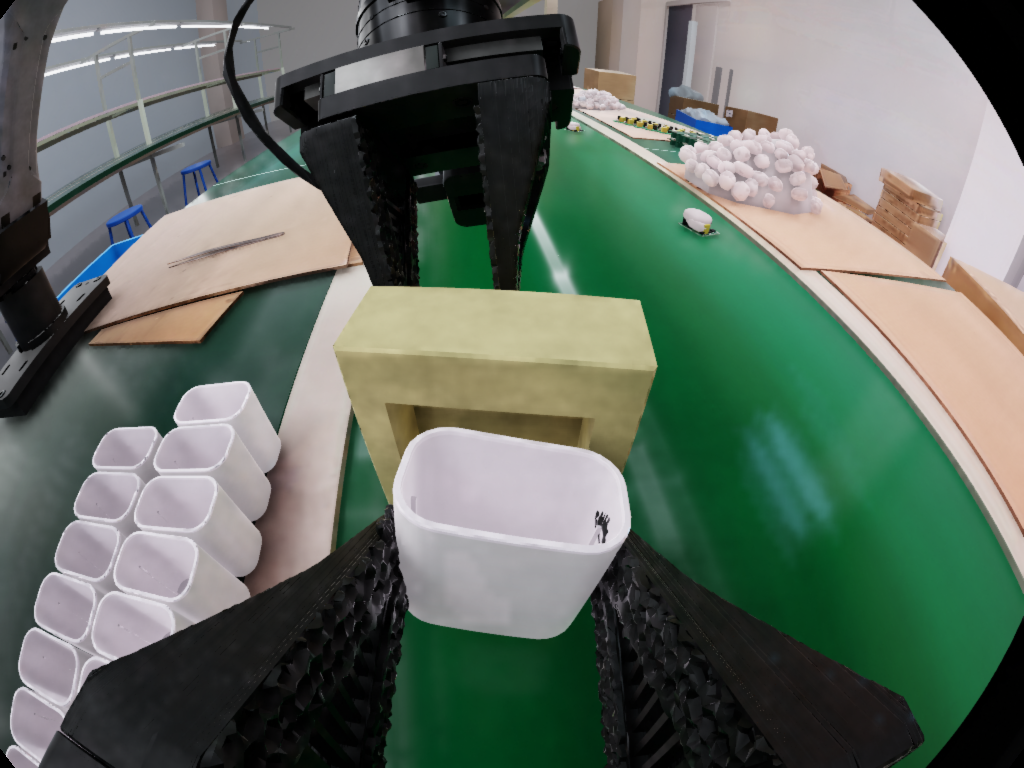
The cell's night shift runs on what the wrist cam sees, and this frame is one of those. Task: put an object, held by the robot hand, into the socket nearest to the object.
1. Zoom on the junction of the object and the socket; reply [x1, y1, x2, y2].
[260, 280, 730, 750]
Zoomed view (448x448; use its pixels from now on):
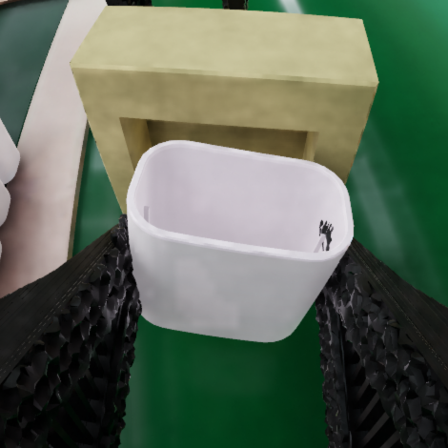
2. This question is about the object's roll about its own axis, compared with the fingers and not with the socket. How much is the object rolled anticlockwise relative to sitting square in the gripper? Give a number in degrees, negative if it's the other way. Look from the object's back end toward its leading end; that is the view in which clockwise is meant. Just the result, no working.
-7
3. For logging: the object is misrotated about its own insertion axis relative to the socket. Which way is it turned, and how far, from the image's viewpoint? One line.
clockwise 8 degrees
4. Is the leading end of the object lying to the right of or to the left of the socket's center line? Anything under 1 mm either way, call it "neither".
right
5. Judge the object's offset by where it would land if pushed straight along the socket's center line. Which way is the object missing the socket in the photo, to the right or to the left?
It's missing it to the right.
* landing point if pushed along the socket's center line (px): [237, 185]
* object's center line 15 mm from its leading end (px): [228, 258]
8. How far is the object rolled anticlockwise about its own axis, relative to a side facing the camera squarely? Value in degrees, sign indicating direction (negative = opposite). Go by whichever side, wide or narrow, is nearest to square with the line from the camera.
-5
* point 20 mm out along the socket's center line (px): [209, 248]
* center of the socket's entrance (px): [219, 181]
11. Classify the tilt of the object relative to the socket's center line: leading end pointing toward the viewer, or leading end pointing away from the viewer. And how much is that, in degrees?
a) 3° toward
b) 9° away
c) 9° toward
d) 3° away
b
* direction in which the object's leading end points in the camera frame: [0.07, -0.56, 0.83]
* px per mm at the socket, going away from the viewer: 2.2
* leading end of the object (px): [234, 210]
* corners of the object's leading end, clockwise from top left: [168, 136], [326, 162], [283, 263], [162, 244]
